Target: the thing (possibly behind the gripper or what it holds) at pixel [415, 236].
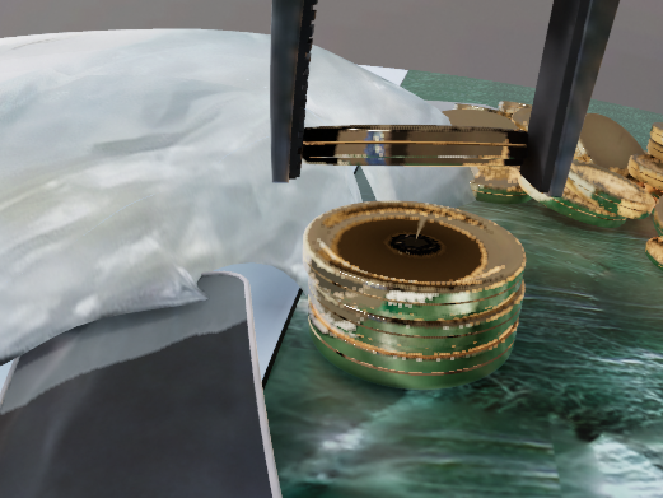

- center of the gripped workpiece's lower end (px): [412, 161]
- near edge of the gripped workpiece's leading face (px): [407, 166]
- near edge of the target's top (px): [411, 287]
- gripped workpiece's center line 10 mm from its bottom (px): [413, 130]
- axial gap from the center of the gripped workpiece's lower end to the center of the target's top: 23 mm
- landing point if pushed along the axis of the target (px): [404, 228]

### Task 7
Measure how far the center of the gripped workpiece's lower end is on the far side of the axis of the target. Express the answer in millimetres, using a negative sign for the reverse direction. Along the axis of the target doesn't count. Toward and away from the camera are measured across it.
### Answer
6

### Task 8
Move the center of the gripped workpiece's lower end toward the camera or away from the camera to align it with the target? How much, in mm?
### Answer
6 mm toward

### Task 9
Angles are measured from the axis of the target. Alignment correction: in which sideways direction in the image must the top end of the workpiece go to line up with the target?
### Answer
Right

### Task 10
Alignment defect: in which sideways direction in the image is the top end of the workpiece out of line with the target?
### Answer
Left

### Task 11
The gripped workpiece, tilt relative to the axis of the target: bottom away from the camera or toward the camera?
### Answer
toward
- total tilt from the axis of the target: 14°
